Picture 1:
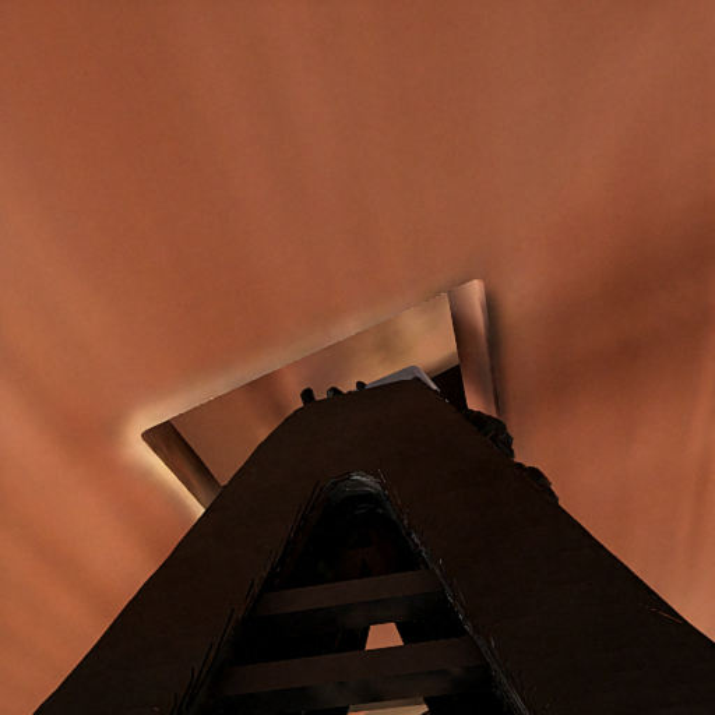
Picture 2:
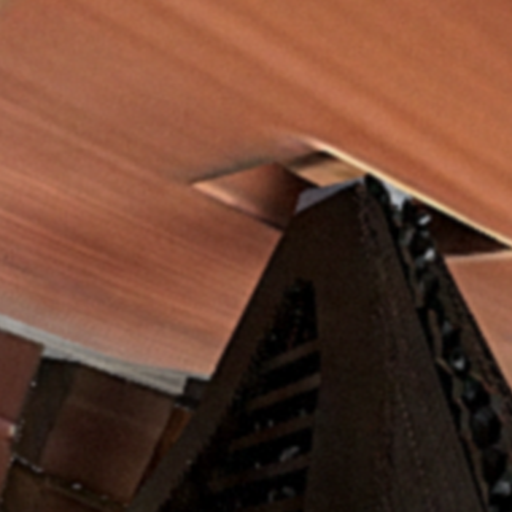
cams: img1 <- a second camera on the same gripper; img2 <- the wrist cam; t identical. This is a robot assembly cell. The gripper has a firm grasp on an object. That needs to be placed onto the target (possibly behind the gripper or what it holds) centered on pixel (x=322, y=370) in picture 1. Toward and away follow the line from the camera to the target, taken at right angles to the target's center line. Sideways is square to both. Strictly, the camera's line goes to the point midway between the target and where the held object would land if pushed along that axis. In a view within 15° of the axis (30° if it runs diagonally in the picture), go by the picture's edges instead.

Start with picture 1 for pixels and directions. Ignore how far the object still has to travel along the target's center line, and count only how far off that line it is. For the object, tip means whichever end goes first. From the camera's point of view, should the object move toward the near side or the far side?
Toward the near side.

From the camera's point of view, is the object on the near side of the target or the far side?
The far side.

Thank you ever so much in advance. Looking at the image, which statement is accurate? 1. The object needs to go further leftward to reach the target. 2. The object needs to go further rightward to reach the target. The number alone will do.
1

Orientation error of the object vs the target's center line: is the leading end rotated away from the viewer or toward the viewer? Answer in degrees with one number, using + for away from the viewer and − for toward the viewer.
0
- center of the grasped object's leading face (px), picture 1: (361, 403)
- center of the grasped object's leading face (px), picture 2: (357, 188)
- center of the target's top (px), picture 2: (396, 173)
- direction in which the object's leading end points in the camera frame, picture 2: [0.23, -0.90, 0.36]
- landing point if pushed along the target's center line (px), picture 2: (364, 164)
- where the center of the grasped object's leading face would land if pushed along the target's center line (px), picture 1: (351, 386)
